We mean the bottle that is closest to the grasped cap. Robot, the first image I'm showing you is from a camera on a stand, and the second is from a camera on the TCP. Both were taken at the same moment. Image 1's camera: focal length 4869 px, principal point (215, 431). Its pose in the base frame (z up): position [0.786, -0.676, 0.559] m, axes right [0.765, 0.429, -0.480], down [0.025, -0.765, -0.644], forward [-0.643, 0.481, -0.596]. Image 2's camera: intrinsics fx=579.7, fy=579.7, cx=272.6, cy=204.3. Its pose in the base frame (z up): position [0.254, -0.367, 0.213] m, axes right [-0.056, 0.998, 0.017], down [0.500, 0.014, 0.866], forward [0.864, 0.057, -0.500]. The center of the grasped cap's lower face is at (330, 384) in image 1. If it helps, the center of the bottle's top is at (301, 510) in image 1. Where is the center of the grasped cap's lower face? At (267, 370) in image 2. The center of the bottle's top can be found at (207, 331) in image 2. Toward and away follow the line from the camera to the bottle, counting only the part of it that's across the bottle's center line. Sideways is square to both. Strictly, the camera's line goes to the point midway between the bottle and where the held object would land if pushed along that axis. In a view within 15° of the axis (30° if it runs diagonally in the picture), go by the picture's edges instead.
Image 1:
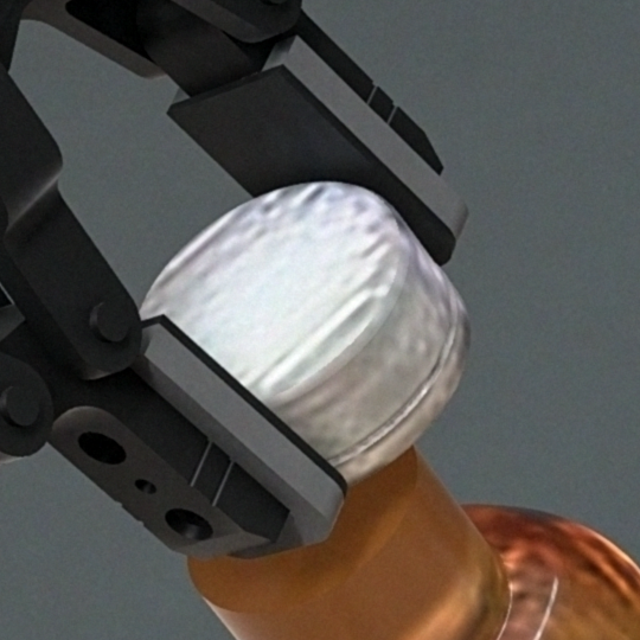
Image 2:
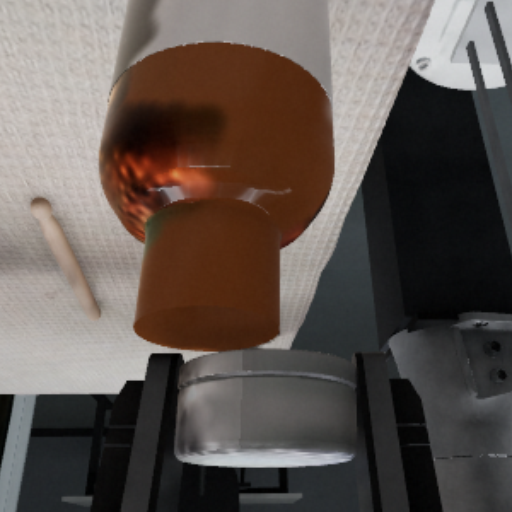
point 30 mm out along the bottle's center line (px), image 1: (189, 360)
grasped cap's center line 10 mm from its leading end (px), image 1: (295, 334)
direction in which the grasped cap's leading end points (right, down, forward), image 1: [0.46, 0.63, 0.62]
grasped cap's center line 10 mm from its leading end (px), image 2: (268, 416)
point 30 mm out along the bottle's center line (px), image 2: (201, 471)
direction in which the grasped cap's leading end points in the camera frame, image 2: [0.00, -0.88, 0.48]
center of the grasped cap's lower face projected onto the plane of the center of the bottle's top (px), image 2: (267, 334)
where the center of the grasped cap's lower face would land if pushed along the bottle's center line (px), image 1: (361, 427)
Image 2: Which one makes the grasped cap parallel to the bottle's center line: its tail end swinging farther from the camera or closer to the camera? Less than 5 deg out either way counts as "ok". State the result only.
ok
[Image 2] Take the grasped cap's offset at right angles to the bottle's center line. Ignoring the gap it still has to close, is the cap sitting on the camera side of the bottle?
No
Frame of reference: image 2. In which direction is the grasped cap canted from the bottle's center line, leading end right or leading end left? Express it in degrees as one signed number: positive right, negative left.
+1
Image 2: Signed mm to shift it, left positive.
14.3 mm
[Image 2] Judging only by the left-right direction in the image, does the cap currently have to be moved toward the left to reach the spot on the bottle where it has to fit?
Yes
